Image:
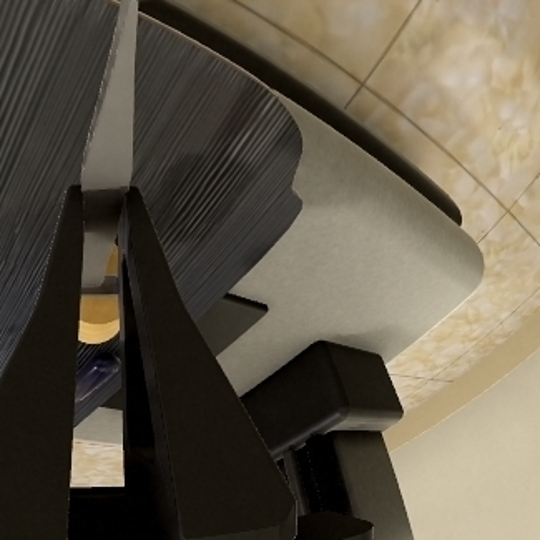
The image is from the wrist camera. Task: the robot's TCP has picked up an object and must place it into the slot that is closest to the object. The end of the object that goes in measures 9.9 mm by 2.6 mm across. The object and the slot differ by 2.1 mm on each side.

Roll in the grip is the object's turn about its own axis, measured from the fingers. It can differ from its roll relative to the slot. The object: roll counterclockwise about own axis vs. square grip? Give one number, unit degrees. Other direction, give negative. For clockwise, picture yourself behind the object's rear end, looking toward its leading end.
2
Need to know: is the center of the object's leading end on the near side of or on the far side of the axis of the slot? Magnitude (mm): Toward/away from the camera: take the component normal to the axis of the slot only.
Far side, 0.2 mm
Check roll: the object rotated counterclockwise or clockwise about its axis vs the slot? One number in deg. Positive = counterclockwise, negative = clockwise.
2
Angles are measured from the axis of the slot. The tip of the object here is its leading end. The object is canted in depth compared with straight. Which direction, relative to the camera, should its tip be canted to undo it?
Away from the camera
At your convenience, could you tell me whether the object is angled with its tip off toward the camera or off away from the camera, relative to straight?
Toward
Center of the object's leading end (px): (89, 283)
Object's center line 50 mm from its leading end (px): (99, 214)
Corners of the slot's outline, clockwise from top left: (77, 275), (117, 275), (118, 294), (77, 294)
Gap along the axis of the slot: 0.5 mm
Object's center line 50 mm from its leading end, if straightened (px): (96, 227)
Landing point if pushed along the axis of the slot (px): (89, 283)
